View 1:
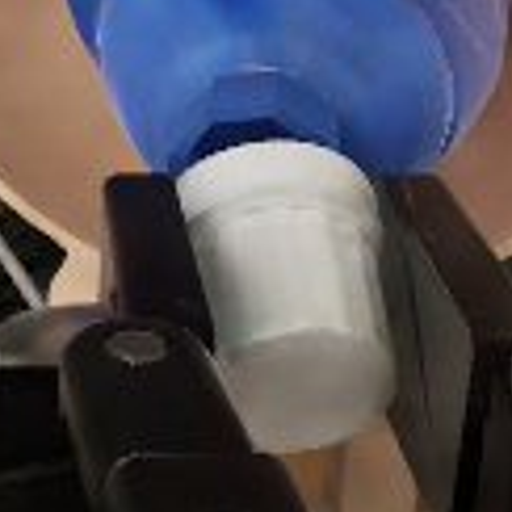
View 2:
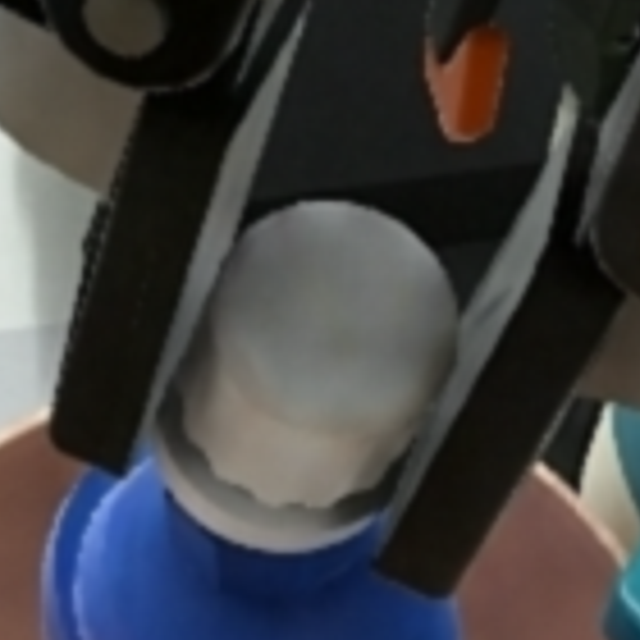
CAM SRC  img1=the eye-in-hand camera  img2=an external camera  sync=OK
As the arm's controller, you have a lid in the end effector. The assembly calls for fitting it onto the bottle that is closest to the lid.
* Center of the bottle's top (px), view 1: (252, 180)
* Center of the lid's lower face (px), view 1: (261, 221)
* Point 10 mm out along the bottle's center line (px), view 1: (243, 228)
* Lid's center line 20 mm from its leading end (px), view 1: (293, 369)
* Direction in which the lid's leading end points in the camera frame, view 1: [-0.04, -0.68, 0.73]
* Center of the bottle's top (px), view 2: (266, 464)
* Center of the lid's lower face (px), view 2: (282, 421)
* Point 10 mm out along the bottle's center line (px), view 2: (266, 399)
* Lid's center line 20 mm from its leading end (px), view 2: (328, 336)
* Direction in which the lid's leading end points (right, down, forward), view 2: [-0.26, 0.34, 0.90]
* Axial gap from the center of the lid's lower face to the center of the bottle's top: 8 mm
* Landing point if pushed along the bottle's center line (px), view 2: (282, 471)
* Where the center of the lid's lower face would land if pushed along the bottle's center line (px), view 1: (267, 184)
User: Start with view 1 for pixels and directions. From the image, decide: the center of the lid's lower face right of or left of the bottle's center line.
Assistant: Right
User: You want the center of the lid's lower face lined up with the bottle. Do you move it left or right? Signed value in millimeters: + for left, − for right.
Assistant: 2
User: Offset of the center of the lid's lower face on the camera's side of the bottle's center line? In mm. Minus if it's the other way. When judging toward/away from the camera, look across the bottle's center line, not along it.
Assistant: 0
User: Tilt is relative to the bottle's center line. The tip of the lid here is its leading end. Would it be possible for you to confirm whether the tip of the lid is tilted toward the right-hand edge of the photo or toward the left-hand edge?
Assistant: It is tilted toward the left-hand edge.
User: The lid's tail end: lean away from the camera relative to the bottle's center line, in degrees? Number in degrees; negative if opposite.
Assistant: 13
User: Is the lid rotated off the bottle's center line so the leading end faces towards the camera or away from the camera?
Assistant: Towards
